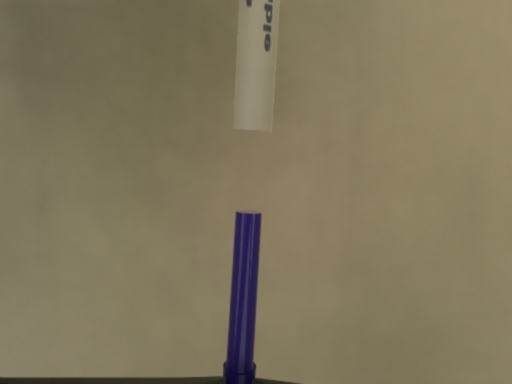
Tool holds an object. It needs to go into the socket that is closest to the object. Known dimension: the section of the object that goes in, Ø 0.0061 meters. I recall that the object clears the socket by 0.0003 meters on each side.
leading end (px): [248, 211]
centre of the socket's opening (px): [252, 130]
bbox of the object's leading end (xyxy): [235, 210, 261, 213]
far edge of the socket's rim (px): [252, 130]
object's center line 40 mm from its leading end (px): [238, 380]
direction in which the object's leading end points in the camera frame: [0.06, -1.00, -0.06]
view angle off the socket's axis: 90 degrees
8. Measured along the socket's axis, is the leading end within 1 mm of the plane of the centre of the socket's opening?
no
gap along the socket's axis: 18.5 mm
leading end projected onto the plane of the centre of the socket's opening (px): [253, 130]
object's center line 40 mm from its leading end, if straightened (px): [240, 370]
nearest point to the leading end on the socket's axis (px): [247, 215]
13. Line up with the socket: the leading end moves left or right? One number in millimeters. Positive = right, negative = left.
-0.1
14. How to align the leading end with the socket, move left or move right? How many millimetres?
left, 0.1 mm
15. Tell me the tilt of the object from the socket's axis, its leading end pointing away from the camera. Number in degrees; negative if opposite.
5
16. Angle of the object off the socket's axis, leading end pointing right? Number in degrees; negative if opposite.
0
